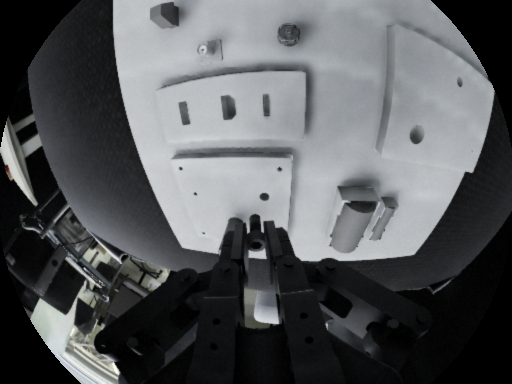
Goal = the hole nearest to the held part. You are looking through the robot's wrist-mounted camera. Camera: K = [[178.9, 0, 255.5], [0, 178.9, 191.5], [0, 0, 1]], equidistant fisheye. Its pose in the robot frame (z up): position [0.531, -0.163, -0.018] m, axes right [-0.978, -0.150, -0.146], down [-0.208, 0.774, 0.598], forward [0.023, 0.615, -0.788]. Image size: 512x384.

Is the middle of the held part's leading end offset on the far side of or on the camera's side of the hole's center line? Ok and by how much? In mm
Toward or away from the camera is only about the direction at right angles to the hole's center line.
Camera's side, 3 mm
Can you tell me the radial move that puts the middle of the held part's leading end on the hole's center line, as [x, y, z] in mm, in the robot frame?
[-4.6, 3.4, 0.0]
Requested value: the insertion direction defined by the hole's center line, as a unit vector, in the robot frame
[0.00, 0.00, -1.00]
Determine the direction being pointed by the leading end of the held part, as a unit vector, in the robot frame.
[0.16, 0.14, -0.98]
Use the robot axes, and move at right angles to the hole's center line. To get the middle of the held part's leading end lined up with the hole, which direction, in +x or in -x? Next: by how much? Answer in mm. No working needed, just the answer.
-x, 5 mm
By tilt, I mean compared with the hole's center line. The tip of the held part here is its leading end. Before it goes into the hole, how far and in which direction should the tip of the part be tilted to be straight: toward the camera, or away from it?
8° toward the camera
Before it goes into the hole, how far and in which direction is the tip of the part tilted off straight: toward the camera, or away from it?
8° away from the camera
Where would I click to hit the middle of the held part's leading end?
(254, 217)
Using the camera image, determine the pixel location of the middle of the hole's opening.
(264, 196)
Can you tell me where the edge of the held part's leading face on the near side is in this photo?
(255, 213)
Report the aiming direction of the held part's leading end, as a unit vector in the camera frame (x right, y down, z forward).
[-0.04, -0.51, 0.86]
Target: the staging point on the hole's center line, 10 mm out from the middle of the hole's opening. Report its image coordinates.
(263, 204)
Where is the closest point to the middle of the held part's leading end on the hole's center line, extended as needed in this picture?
(260, 222)
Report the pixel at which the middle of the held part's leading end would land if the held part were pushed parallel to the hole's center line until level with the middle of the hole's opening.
(260, 193)
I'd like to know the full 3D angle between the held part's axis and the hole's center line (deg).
12°
